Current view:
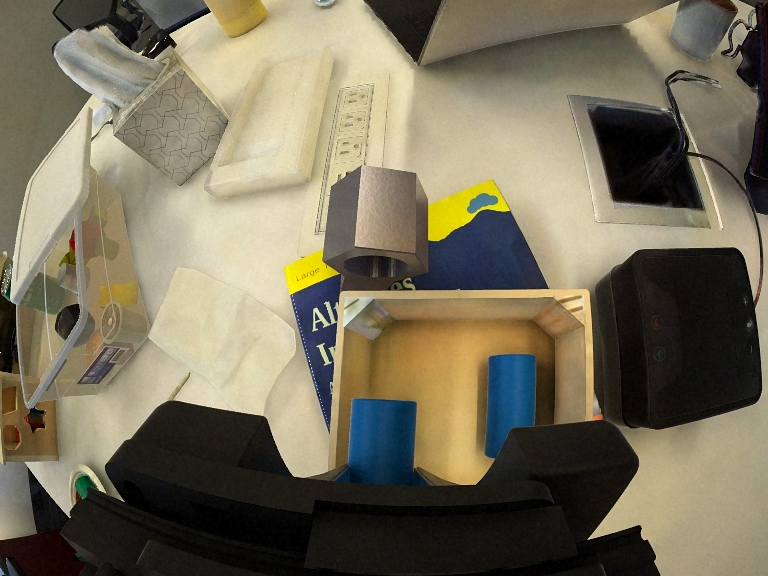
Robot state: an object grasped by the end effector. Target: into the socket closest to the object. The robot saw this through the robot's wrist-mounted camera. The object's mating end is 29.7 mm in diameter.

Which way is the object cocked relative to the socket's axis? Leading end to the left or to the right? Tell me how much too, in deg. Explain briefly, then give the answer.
Leading end at (384, 399)
30 mm back along its center line: (380, 464)
If it were straight, that would be at (381, 463)
The difference has a component of 0.7 px to the left
At about 2.24 px/mm, that's 0.7 / 2.24 = 0.3 mm
Its rear end leans asin(0.3 / 30) = 1° that way, so its leading end points to the right
=> 1 degree right

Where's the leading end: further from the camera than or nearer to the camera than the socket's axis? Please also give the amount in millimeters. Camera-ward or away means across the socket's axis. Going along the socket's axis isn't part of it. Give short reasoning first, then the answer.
Leading end at (384, 399), socket at (376, 267)
Gap along the axis ≈ 63.8 mm
Pushed straight in, it lands at (390, 264)
Its miss has a component of 3.4 px nearer to the camera
Scale that way ≈ 0.66 px/mm
Offset = 3.4 / 0.66 = 5.2 mm
=> 5.2 mm nearer

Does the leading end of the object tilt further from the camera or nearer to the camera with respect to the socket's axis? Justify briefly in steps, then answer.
If it were straight, the object would be seen about 93° from end-on
It's seen about 89° from end-on
Its rear end leans 93 - 89 = 4° nearer to the camera, so its leading end points further from the camera
=> Further

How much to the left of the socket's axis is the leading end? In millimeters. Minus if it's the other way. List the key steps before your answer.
Leading end at (384, 399), socket at (376, 267)
Gap along the axis ≈ 63.8 mm
Pushed straight in, it lands at (390, 264)
Its miss has a component of 13.9 px to the right
Scale that way ≈ 2.04 px/mm
Offset = 13.9 / 2.04 = 6.8 mm
=> -6.8

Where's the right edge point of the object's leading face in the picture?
(417, 401)

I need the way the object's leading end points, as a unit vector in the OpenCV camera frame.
[0.05, -0.94, 0.33]

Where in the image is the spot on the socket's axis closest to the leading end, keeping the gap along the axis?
(369, 398)
